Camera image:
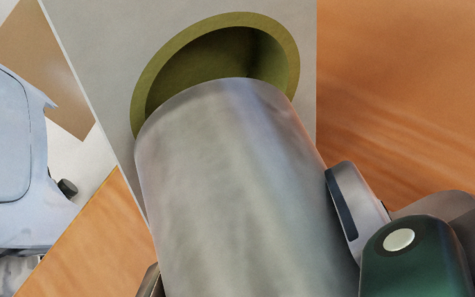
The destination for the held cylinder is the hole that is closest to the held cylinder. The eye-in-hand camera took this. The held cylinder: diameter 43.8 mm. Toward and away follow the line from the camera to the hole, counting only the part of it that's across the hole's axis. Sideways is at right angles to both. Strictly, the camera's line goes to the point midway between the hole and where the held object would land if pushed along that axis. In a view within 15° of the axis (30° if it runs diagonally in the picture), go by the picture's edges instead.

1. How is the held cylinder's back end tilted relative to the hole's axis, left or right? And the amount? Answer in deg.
left, 10 degrees
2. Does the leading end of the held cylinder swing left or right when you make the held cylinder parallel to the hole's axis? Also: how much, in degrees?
left, 10 degrees
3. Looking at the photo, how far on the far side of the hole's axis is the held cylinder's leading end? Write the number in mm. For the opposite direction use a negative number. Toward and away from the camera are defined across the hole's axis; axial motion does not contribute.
0.7
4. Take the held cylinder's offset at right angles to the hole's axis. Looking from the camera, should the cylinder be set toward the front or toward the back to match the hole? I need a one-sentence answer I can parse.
It should be set toward the front.
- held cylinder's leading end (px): (217, 141)
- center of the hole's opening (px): (221, 98)
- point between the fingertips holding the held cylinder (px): (269, 247)
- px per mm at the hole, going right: 3.5
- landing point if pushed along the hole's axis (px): (200, 116)
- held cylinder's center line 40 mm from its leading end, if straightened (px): (299, 259)
